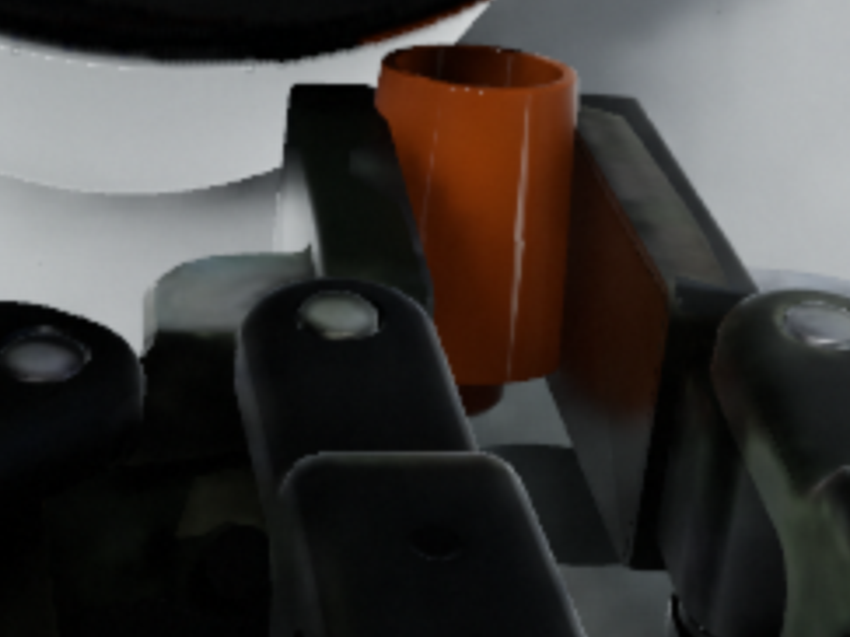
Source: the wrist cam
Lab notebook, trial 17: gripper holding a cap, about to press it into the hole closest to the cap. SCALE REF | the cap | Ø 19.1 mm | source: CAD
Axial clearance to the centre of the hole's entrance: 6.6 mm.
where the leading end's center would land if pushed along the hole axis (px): [440, 475]
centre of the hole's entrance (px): [555, 501]
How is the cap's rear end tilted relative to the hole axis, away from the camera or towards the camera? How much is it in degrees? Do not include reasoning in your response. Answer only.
away, 1°
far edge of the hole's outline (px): [556, 445]
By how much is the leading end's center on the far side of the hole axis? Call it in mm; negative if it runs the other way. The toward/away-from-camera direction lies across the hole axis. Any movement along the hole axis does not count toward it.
2.4
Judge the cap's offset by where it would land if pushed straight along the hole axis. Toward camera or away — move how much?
2.4 mm toward the camera.
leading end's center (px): [445, 402]
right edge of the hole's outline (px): [692, 516]
